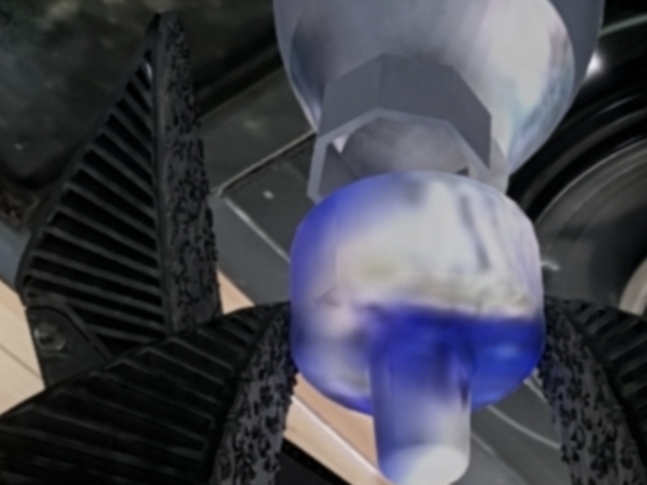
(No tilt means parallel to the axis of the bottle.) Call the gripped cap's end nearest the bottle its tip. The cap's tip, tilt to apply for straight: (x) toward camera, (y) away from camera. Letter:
y
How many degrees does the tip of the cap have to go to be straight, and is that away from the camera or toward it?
8°, away from the camera
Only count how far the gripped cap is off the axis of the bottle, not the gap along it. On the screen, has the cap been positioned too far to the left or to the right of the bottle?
It has been positioned too far to the right.
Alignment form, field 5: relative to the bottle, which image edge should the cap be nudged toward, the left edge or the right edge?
Left edge
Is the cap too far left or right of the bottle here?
right
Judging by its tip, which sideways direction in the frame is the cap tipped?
Left
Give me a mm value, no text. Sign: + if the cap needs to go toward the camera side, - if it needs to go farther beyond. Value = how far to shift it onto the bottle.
-6.0
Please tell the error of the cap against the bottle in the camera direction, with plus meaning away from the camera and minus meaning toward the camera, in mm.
-6.0 mm
